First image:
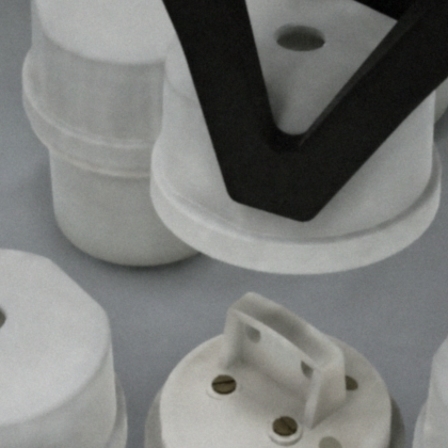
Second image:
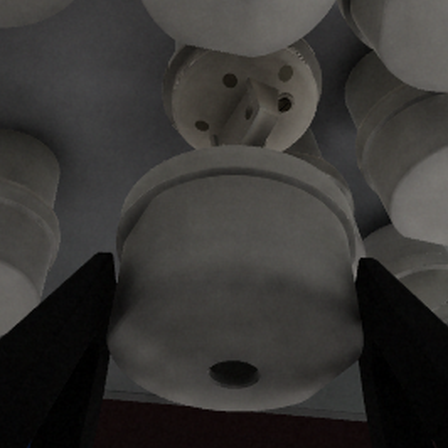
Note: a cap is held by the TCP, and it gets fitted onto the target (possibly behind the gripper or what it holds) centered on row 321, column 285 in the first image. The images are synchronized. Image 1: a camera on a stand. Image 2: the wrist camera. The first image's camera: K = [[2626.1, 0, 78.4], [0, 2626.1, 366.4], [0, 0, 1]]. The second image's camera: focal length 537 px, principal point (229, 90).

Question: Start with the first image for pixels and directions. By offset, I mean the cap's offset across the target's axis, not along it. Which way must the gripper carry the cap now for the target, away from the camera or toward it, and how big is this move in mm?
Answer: Toward the camera, 5.9 mm.
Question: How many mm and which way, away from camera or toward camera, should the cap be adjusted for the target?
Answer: 5.9 mm toward the camera.
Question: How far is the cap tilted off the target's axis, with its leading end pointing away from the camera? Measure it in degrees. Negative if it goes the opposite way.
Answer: -7
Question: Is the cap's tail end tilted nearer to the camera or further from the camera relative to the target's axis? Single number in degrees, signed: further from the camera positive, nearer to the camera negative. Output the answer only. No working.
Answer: 7
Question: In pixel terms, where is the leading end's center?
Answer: (294, 189)
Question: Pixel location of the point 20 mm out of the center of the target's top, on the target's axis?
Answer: (287, 240)
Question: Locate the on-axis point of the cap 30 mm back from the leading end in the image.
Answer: (301, 42)
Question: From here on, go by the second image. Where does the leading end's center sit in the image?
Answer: (236, 232)
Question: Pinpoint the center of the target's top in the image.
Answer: (247, 149)
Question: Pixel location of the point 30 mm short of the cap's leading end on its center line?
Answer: (233, 368)
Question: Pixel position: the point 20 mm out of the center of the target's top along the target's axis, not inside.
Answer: (258, 206)
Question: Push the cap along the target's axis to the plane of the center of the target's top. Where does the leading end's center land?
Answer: (224, 152)
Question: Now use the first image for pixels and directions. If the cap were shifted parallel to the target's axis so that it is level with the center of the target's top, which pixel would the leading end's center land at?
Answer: (291, 299)
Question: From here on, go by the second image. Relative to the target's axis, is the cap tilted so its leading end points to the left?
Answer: no
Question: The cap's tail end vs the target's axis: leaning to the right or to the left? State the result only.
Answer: left
